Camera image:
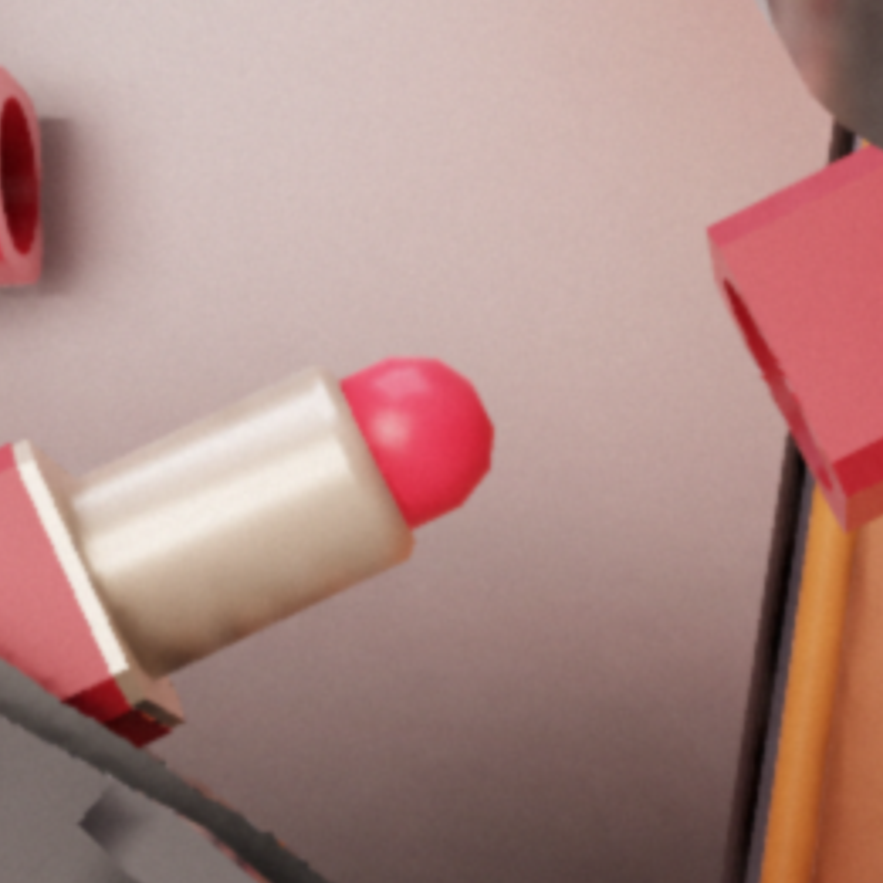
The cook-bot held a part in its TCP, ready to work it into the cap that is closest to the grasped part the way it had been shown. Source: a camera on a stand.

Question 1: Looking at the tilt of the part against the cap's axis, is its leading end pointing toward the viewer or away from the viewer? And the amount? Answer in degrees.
away, 1°
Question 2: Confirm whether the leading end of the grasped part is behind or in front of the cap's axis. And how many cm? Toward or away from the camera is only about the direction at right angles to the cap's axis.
Hard to tell from this view: probably between 0.10 cm in front and 1.30 cm behind. A closer look or another angle would help.
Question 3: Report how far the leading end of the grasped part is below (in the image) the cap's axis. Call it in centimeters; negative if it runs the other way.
-0.81
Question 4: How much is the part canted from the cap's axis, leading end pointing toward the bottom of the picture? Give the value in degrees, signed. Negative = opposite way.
1
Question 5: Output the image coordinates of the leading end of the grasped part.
x=482, y=404
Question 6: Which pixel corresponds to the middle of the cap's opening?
x=777, y=385
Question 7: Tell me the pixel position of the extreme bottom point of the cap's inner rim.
x=832, y=494
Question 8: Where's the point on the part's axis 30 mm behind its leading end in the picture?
x=102, y=586
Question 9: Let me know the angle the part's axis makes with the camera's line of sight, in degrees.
89°
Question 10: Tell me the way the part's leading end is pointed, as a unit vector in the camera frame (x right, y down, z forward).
[0.90, -0.43, -0.01]
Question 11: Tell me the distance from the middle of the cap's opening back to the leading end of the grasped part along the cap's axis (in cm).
1.88 cm
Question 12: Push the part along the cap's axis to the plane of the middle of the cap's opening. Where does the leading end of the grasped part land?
x=719, y=284
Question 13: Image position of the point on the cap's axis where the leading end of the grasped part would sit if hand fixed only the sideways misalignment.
x=533, y=508
